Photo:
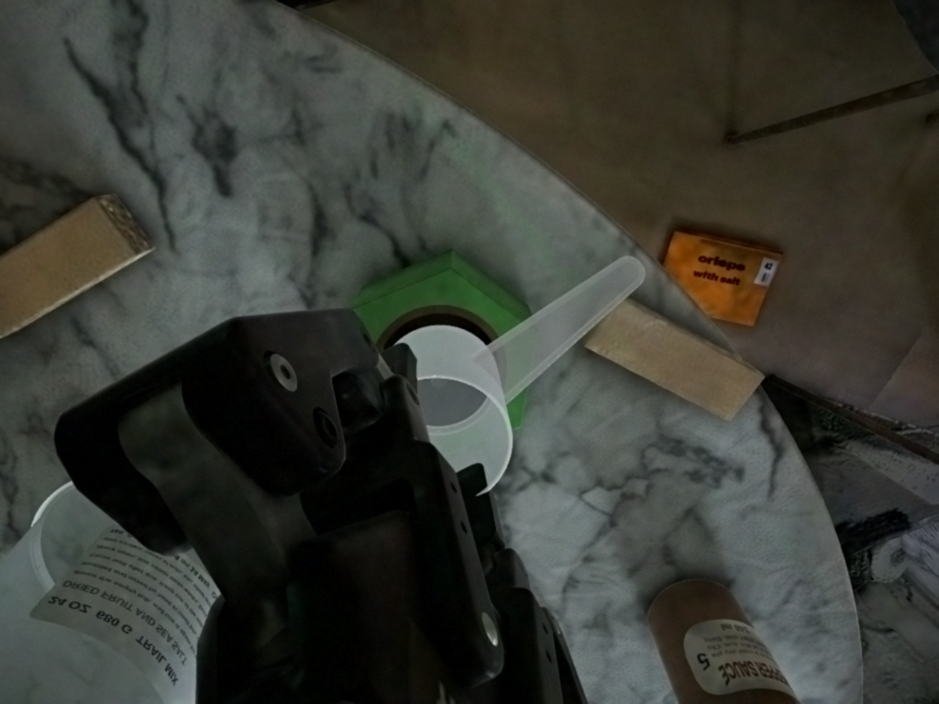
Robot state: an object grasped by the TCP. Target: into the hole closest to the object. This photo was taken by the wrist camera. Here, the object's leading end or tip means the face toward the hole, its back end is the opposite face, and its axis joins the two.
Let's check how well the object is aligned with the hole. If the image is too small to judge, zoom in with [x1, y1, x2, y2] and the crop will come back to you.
[340, 270, 590, 520]
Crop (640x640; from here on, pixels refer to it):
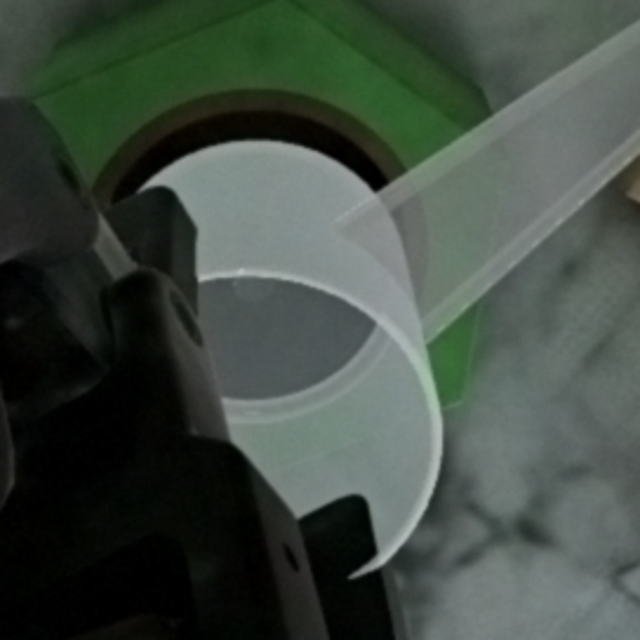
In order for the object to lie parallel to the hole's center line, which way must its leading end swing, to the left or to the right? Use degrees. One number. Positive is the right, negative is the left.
1
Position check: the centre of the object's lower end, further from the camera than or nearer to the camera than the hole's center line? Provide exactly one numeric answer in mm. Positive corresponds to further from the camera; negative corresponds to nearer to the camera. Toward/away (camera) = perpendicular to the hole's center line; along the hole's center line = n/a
2
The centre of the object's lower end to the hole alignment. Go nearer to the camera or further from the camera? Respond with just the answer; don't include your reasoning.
nearer
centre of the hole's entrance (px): (252, 259)
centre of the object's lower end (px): (253, 280)
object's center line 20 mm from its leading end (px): (250, 342)
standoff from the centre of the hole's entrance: 3 mm
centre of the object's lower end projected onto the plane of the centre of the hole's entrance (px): (254, 271)
